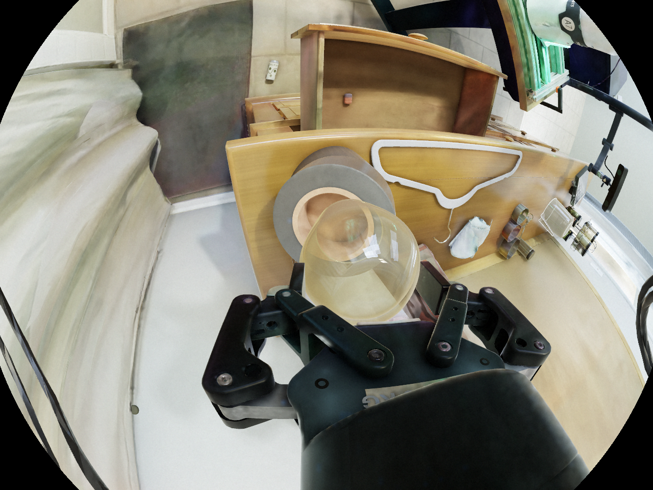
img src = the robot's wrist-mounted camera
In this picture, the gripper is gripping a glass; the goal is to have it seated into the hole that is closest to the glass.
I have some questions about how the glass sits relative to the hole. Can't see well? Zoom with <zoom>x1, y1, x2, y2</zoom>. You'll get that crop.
<zoom>210, 80, 480, 350</zoom>
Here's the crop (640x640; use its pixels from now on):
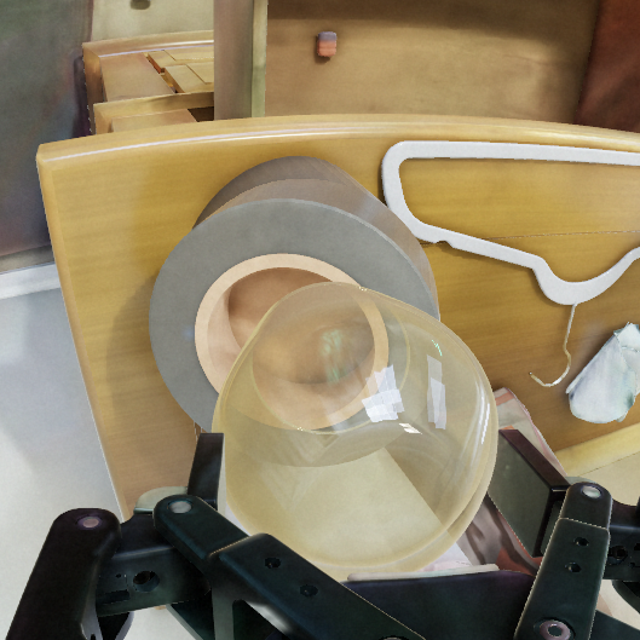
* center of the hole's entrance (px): (288, 348)
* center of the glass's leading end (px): (330, 361)
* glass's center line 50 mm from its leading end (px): (348, 412)
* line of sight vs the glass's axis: 22°
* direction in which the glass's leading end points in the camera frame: [-0.03, -0.40, 0.92]
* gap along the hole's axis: 34.7 mm
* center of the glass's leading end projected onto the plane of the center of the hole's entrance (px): (339, 326)
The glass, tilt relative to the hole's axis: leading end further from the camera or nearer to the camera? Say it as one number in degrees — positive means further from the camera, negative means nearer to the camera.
+12
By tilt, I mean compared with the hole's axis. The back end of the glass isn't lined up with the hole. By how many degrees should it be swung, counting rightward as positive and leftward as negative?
-11°
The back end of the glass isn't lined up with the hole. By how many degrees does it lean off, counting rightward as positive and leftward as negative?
+11°
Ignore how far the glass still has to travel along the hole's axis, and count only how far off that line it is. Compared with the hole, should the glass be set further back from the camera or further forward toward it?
Further back
